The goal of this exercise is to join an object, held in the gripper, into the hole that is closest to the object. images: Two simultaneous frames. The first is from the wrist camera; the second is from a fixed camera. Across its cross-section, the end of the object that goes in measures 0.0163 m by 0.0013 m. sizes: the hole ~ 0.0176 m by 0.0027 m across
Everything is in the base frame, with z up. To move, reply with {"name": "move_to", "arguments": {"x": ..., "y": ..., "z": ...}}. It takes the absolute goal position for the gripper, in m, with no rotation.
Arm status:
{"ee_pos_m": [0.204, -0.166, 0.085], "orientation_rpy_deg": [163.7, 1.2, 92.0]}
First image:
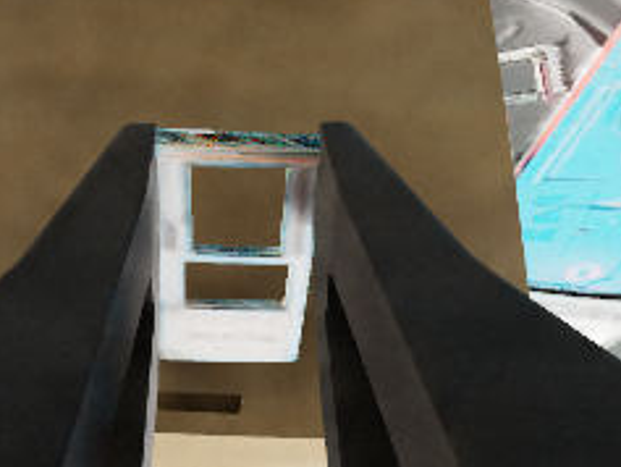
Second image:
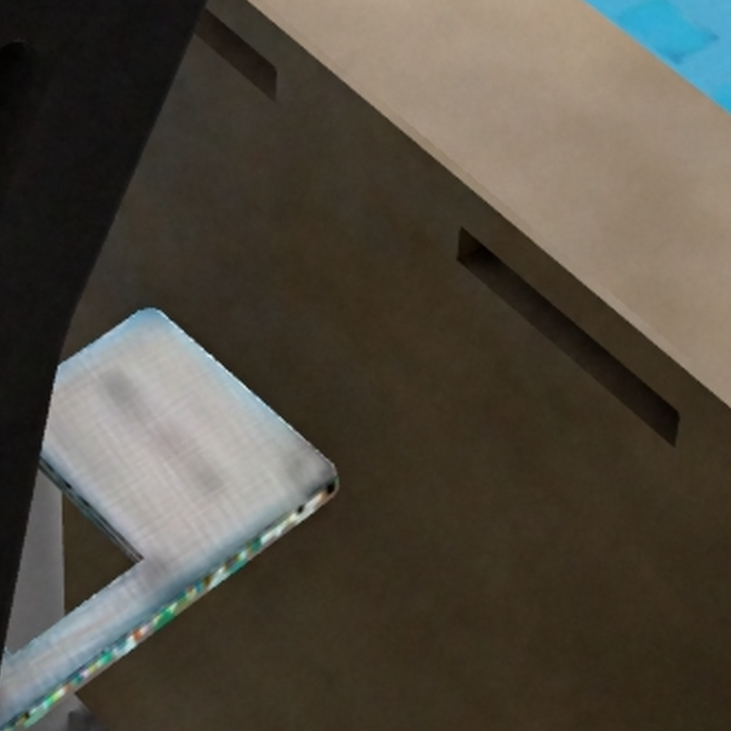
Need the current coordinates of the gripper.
[0.204, -0.166, 0.085]

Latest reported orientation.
[163.7, 1.2, 92.0]

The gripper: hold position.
{"name": "move_to", "arguments": {"x": 0.204, "y": -0.166, "z": 0.085}}
